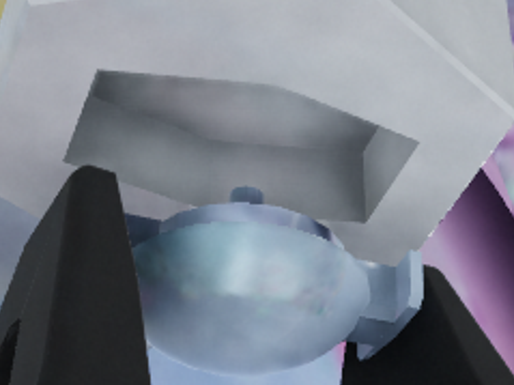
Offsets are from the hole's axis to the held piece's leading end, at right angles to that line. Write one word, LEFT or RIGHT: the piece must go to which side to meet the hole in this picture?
LEFT

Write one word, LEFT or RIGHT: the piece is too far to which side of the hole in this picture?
RIGHT

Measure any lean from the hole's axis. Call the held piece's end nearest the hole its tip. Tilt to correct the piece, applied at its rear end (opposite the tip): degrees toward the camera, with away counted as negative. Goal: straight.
3°

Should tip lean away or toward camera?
away

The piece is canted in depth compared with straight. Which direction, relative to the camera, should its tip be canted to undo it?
Away from the camera

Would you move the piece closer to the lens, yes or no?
No
